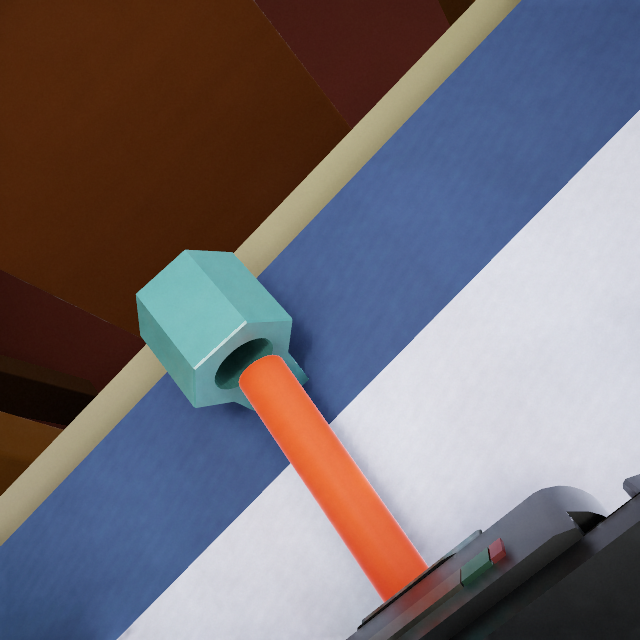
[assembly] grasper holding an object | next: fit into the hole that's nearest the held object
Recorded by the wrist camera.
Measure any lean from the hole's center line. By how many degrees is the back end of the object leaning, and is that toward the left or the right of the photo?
4.8°, toward the left.

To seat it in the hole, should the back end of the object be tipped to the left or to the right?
right

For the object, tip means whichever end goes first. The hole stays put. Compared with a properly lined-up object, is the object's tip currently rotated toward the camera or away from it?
The tip is rotated 2.8° toward the camera.

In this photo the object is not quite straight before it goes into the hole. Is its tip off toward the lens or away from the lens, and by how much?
Toward the lens, 2.8°

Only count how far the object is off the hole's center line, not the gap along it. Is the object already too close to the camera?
No

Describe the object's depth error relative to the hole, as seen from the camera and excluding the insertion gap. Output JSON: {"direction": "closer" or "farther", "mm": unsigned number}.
{"direction": "farther", "mm": 3.7}

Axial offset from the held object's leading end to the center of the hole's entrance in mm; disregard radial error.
1.8 mm

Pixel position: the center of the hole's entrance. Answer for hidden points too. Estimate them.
(244, 364)

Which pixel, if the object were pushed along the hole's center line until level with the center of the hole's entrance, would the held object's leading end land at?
(254, 364)

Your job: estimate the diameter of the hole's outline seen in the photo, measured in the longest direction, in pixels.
70

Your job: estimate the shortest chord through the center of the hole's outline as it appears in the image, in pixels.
33

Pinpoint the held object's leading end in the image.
(259, 369)

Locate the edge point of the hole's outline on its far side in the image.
(254, 376)

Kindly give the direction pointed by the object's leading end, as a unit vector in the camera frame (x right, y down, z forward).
[-0.55, -0.72, 0.42]
